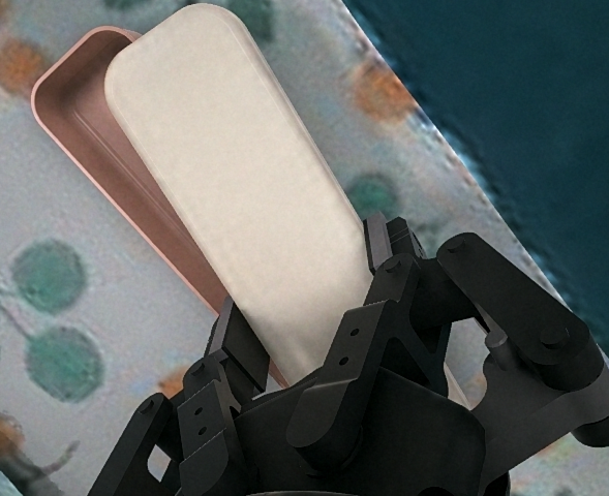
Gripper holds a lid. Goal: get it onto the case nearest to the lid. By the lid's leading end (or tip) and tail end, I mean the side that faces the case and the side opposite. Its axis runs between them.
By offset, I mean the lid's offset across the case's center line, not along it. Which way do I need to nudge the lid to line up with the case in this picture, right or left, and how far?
Left, 22.9 mm
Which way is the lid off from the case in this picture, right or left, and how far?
Right, 22.9 mm
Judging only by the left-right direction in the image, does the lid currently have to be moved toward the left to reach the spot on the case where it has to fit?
Yes
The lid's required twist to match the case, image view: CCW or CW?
CCW
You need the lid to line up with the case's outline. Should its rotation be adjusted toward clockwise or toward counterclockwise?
It should be adjusted toward counterclockwise.
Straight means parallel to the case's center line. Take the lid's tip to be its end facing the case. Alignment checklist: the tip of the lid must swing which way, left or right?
left
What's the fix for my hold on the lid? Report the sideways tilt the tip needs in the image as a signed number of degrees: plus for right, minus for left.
-5°
